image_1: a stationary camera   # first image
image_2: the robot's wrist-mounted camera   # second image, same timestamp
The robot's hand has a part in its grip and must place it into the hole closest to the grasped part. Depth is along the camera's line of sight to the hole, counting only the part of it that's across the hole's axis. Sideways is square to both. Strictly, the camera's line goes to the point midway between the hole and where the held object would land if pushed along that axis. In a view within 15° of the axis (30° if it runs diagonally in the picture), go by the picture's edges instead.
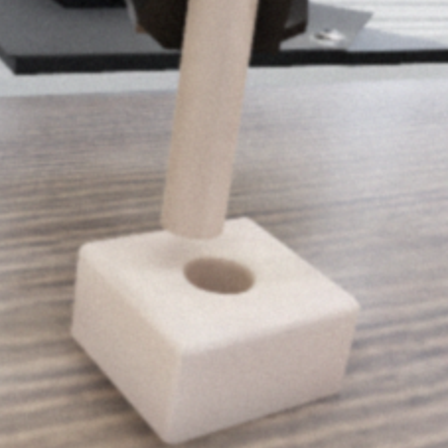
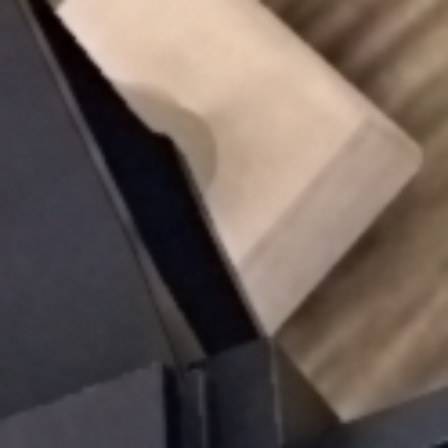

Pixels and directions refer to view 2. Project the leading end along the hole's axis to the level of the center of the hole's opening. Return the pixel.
(189, 173)
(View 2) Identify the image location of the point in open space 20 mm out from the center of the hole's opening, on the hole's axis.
(18, 83)
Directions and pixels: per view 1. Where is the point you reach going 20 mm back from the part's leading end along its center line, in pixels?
(212, 89)
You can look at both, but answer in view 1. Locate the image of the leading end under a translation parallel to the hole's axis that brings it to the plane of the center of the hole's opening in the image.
(187, 255)
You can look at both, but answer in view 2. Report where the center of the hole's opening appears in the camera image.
(130, 142)
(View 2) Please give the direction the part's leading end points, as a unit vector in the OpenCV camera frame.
[0.31, 0.25, 0.92]
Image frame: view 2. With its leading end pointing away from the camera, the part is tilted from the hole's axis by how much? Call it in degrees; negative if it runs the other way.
2.9
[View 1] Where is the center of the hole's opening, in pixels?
(219, 273)
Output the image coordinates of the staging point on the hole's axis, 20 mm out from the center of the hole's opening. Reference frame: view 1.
(241, 141)
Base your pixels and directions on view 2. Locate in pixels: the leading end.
(166, 160)
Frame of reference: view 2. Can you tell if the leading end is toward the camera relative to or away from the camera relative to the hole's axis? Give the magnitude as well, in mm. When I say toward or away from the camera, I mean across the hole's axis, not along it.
toward, 6.1 mm
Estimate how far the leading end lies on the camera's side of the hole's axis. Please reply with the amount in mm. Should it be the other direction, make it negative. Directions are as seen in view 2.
6.1
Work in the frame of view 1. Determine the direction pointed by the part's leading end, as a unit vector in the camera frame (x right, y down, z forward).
[-0.15, 0.92, 0.36]
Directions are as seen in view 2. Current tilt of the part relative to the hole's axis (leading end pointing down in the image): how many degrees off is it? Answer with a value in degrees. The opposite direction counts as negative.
-3.6
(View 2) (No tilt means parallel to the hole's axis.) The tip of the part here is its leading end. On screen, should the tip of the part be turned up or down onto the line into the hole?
down
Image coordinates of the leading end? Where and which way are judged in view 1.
(191, 226)
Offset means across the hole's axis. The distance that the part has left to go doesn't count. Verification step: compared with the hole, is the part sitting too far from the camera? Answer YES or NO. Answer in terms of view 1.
YES
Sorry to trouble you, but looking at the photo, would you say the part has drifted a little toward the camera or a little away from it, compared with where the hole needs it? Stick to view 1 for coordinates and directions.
away
